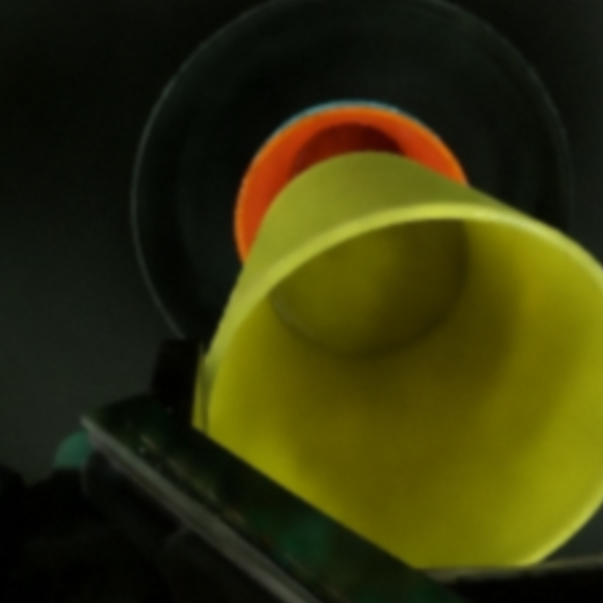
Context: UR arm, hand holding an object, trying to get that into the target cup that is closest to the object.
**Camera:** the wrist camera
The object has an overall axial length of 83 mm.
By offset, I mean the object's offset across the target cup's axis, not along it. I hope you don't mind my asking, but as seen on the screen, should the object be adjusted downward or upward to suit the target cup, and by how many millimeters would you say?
Downward, 7.6 mm
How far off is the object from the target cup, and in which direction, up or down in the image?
7.6 mm up
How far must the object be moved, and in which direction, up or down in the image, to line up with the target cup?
7.6 mm down
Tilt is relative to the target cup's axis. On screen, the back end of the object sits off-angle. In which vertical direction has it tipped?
Down
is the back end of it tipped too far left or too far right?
right
